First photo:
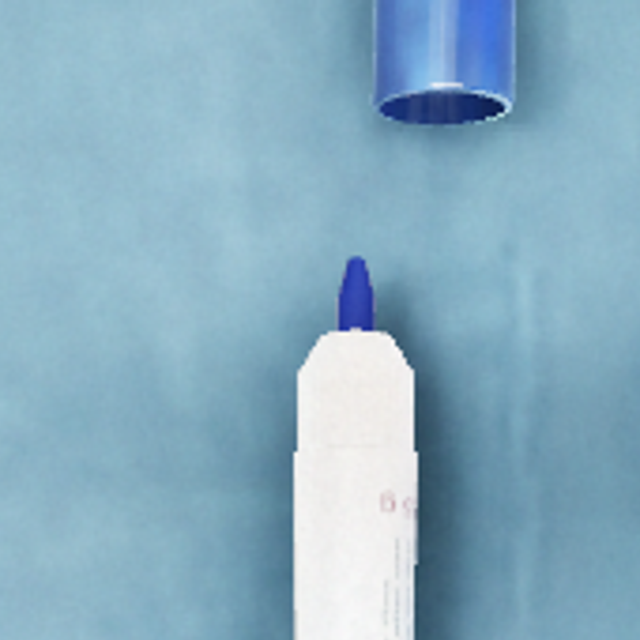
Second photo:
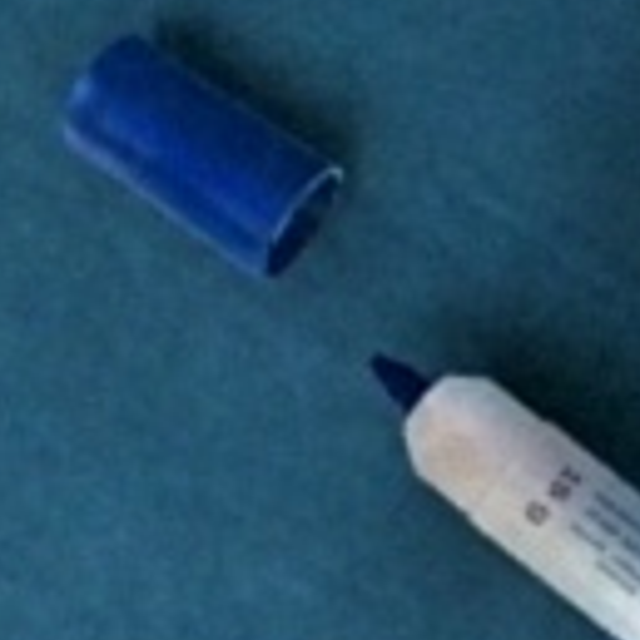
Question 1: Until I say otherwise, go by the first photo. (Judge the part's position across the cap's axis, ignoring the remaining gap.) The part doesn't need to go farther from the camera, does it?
Yes, it does.

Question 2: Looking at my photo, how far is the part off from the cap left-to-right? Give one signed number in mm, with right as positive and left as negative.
-9 mm

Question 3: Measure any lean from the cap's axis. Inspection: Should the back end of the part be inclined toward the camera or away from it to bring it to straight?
The back end should be inclined 7.3° away from the camera.

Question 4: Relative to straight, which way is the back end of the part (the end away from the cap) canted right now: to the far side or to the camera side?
Camera side
